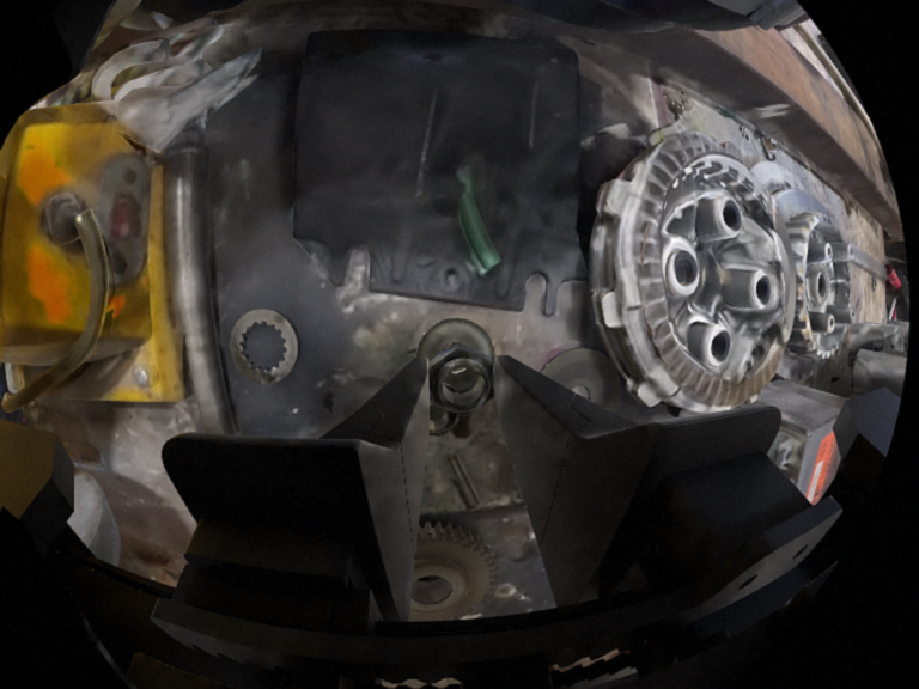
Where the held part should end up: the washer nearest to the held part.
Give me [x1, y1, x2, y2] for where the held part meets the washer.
[380, 260, 560, 440]
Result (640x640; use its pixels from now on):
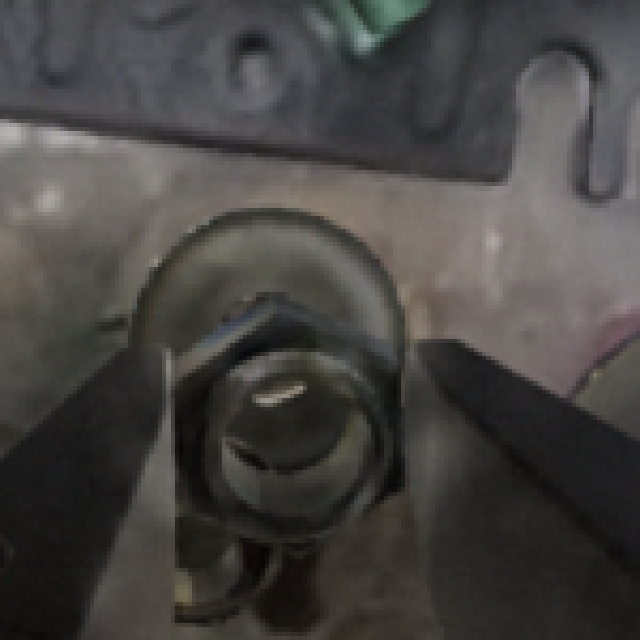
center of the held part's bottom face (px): (283, 413)
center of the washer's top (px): (270, 348)
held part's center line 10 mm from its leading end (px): (293, 453)
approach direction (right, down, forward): [-0.17, -0.14, 0.98]
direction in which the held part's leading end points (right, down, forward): [-0.08, -0.26, 0.96]
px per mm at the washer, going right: 9.6
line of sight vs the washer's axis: 14°
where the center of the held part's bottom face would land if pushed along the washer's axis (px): (256, 379)
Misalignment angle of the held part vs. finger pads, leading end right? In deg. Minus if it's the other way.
0
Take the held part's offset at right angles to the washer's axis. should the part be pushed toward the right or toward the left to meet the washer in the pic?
toward the right
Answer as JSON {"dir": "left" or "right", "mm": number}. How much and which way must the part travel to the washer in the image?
{"dir": "right", "mm": 1.4}
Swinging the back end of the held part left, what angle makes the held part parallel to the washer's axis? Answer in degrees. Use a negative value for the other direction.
-5
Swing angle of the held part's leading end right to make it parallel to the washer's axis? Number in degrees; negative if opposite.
-5
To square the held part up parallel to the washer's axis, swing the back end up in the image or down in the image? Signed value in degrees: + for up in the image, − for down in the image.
7
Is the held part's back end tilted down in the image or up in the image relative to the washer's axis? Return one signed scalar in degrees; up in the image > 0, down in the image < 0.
-7
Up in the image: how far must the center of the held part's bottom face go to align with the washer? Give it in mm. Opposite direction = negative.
3.2
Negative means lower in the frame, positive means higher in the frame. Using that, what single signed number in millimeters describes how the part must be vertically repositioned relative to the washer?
+3.2 mm
